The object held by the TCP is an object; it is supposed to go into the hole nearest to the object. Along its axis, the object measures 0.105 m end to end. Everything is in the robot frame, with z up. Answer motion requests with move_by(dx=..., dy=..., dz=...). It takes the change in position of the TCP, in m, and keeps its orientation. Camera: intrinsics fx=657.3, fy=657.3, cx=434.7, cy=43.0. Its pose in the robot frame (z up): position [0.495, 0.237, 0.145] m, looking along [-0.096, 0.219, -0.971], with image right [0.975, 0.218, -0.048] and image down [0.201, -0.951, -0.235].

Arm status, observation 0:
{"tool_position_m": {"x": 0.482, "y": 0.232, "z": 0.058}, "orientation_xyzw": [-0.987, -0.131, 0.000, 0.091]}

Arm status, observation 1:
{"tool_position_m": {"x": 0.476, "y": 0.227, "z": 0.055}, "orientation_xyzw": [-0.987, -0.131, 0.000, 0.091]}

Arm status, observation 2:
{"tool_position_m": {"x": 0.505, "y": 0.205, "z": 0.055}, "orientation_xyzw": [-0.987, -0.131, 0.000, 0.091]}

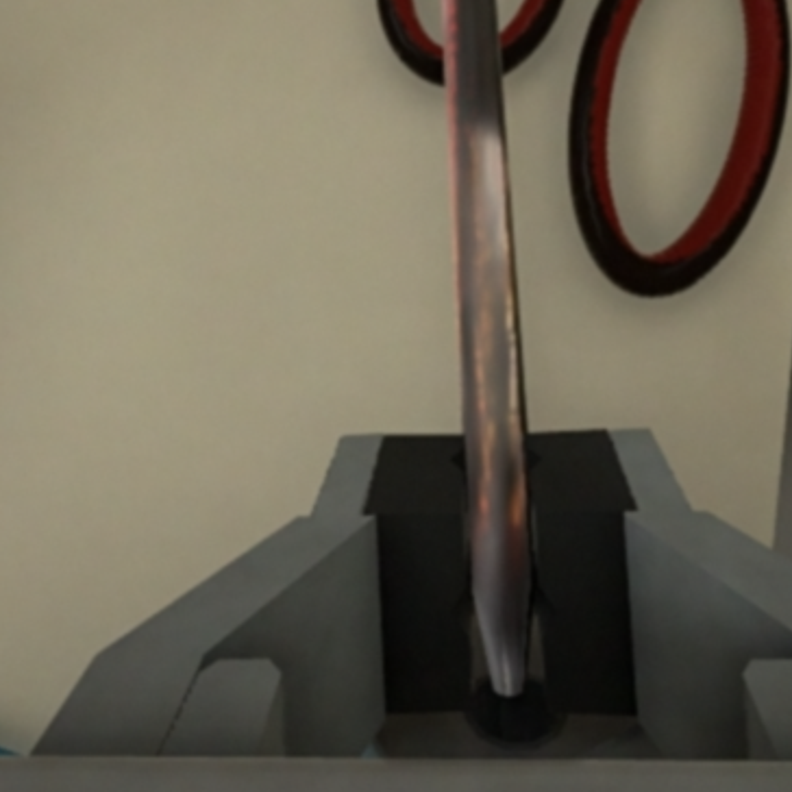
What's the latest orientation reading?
[-0.987, -0.131, 0.000, 0.091]
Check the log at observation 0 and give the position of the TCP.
{"x": 0.482, "y": 0.232, "z": 0.058}
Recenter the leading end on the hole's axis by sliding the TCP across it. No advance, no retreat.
move_by(dx=0.000, dy=0.000, dz=0.000)
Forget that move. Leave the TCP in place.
move_by(dx=0.000, dy=0.000, dz=0.000)
